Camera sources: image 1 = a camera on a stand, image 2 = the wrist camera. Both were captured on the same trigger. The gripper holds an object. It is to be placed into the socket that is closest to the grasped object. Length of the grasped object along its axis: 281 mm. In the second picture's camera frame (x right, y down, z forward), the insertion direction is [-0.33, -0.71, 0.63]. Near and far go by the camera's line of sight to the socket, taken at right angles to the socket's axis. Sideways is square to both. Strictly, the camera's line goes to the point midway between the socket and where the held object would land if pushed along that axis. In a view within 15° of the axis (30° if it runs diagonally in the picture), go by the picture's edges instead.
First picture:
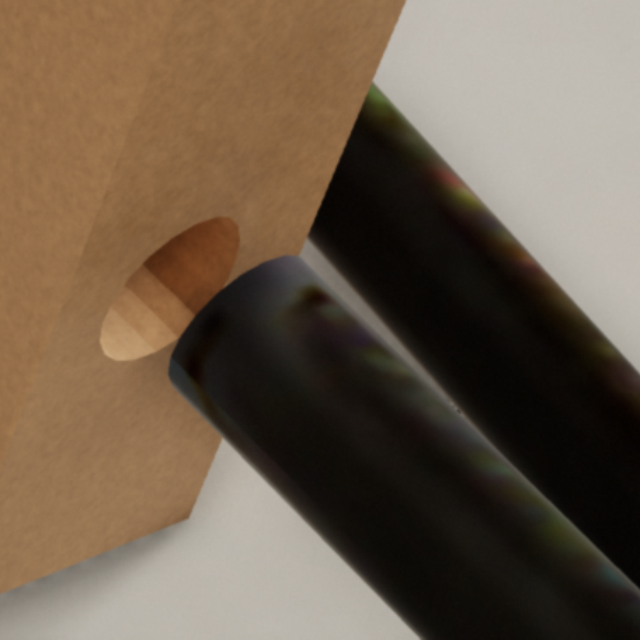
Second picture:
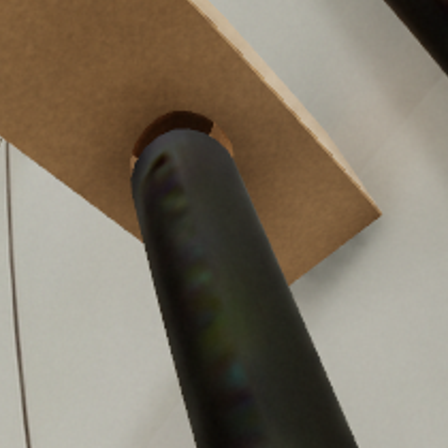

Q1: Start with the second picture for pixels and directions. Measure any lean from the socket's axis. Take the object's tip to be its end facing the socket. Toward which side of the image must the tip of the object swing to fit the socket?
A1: Left
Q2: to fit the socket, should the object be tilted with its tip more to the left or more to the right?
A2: left
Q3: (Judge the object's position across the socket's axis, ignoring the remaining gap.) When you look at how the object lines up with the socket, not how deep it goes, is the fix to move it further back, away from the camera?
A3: Yes
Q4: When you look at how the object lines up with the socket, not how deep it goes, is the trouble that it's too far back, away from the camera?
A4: No
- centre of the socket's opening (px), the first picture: (172, 288)
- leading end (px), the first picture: (238, 323)
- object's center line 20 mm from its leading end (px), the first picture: (361, 446)
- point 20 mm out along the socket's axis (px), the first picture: (295, 410)
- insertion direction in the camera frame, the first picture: [-0.65, -0.62, 0.43]
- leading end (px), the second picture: (181, 176)
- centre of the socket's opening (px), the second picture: (180, 158)
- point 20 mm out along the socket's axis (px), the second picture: (206, 225)
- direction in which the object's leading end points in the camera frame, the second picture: [-0.30, -0.72, 0.63]
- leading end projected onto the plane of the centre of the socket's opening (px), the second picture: (170, 148)
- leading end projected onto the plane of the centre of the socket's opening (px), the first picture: (182, 267)
